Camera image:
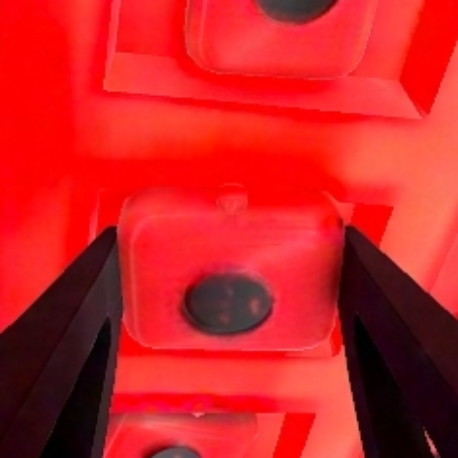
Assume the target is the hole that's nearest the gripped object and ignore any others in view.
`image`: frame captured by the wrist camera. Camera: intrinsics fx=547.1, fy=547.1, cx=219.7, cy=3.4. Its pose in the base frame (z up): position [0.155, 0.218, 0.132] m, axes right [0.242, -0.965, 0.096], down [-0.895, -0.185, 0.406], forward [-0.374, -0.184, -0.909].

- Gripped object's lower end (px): (229, 253)
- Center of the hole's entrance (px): (229, 282)
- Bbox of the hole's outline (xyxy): [76, 186, 395, 357]
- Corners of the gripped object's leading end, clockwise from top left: (119, 181), (342, 183), (327, 317), (129, 316)
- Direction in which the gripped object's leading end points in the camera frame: [0.00, -0.37, 0.93]
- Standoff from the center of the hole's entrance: 5.0 mm
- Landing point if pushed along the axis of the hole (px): (227, 233)
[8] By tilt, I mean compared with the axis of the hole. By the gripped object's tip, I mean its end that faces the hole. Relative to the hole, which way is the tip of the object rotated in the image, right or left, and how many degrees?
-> Right, 5 degrees
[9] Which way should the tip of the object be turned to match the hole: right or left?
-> Left
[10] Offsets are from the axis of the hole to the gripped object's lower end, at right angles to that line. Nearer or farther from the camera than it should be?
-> nearer
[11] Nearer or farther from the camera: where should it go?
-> farther
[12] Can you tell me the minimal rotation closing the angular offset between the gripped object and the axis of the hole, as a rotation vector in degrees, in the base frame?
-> [6, -1, 0]
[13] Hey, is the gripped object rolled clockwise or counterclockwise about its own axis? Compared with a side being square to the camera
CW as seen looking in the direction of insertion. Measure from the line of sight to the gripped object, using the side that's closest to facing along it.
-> Clockwise
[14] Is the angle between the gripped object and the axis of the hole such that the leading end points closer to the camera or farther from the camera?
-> Farther
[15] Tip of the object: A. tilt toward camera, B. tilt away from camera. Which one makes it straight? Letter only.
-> A
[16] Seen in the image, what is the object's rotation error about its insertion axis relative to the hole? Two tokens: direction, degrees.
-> anticlockwise 9
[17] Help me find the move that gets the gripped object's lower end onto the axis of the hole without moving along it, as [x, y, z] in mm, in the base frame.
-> [-13.6, -4.0, 0.0]
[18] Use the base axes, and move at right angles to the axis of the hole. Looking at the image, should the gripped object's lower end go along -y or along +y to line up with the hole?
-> -y
